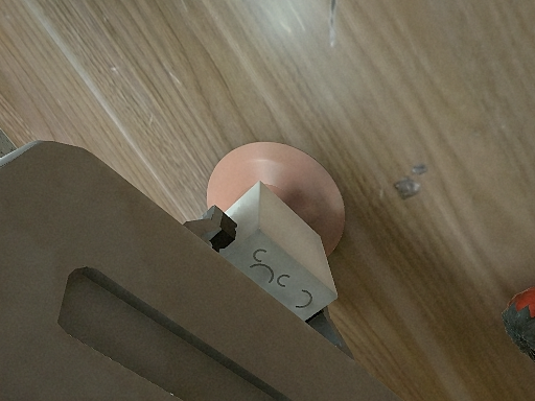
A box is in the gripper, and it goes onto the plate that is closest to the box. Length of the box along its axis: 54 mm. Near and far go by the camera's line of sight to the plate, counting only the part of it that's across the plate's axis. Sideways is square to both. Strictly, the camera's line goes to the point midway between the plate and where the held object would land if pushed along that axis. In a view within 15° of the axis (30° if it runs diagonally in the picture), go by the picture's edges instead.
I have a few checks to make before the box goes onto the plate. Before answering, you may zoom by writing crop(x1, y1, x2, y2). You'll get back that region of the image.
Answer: crop(140, 110, 350, 320)
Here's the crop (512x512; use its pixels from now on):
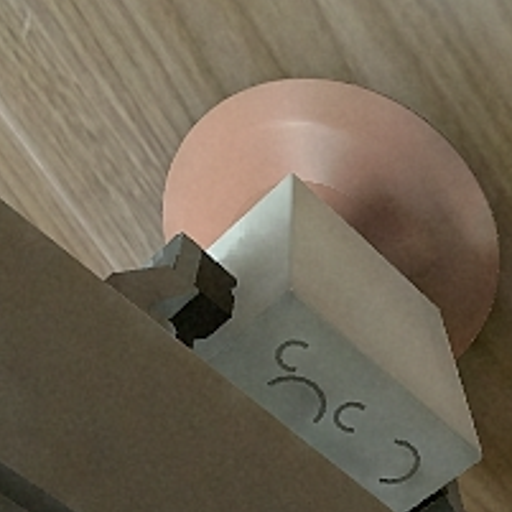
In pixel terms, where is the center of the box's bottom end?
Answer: [291, 308]
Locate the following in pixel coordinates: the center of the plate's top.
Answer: [309, 265]
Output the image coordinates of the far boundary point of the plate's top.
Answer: [264, 333]
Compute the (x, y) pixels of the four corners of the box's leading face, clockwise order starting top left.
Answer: [141, 308], [292, 169], [440, 309], [291, 427]
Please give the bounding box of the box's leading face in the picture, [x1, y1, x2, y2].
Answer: [141, 169, 440, 427]
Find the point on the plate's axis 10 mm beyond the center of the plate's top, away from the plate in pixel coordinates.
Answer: [297, 283]
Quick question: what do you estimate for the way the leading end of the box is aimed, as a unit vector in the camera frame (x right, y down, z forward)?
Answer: [-0.02, -0.43, 0.90]
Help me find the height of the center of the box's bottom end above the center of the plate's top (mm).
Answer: 23.0
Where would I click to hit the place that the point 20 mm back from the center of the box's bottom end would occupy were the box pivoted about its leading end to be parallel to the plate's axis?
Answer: [262, 353]
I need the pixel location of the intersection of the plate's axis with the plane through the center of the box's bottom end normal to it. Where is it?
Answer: [280, 308]
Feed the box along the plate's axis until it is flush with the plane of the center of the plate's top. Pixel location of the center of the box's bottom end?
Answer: [319, 266]
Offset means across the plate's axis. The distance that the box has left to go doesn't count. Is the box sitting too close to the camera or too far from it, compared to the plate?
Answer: Too close
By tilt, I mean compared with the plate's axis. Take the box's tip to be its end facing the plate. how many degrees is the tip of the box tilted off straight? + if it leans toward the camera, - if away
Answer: -10°
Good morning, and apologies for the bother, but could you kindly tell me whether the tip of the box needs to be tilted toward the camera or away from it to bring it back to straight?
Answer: Toward
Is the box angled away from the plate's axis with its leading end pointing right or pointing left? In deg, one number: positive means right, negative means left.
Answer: -17
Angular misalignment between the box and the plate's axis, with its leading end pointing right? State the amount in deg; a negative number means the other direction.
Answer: -17
